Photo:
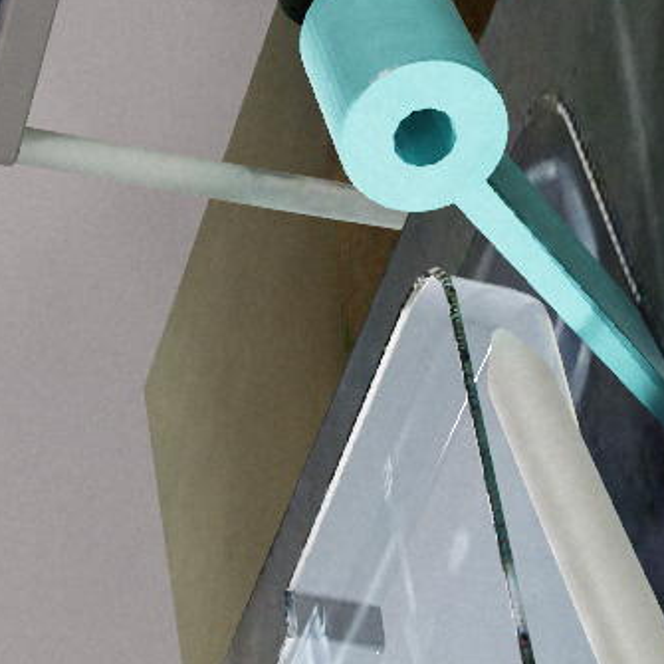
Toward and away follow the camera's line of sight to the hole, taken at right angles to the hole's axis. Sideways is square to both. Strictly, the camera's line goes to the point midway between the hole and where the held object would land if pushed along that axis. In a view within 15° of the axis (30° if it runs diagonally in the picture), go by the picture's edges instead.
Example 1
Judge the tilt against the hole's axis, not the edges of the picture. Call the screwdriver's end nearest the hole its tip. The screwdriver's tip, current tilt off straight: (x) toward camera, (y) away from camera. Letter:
y
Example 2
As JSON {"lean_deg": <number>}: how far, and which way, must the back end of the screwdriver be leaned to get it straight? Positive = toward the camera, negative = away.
{"lean_deg": -5}
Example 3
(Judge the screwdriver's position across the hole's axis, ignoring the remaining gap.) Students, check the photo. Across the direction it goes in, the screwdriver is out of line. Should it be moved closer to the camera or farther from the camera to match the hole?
Farther
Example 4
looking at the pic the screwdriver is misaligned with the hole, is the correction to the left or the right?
to the right
